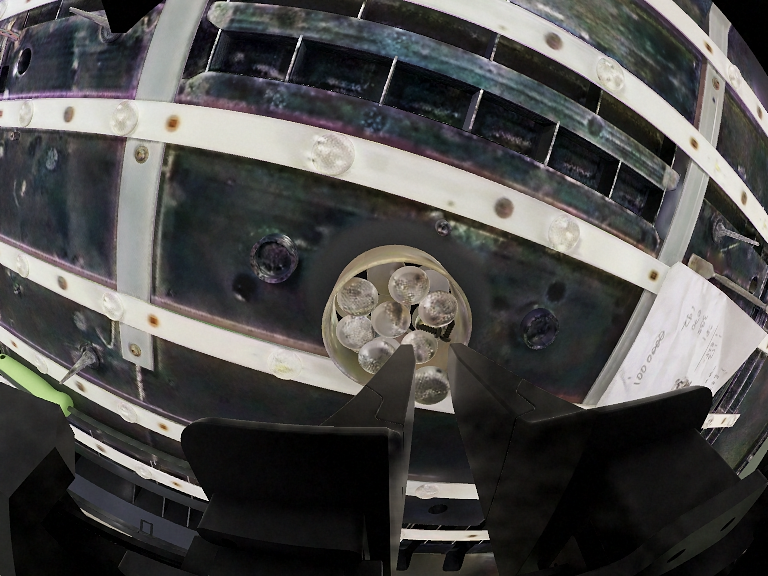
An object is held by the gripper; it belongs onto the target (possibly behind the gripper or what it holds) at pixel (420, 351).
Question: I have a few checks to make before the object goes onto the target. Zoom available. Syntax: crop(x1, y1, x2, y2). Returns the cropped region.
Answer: crop(370, 340, 480, 450)
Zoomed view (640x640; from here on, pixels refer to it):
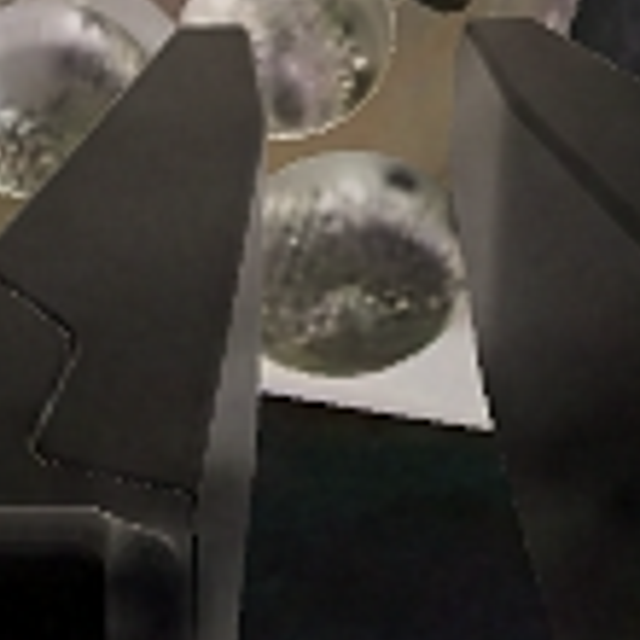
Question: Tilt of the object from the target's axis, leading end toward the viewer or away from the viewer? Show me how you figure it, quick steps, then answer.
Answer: If it were straight, the object would be seen about 39° from end-on
It's seen about 34° from end-on
Its tail end leans 39 - 34 = 5° toward the viewer, so its leading end points away from the viewer
So: away
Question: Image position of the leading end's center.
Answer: (343,258)
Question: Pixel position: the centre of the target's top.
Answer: (292,66)
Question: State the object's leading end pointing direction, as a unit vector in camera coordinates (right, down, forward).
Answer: [0.03, -0.30, 0.95]
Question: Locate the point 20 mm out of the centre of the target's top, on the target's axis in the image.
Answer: (332,239)
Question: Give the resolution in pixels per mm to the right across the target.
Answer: 14.4
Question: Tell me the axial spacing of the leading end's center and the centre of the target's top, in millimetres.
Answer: 21.8 mm
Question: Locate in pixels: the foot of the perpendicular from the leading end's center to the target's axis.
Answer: (336,256)
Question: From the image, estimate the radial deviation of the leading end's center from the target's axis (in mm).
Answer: 0.5 mm
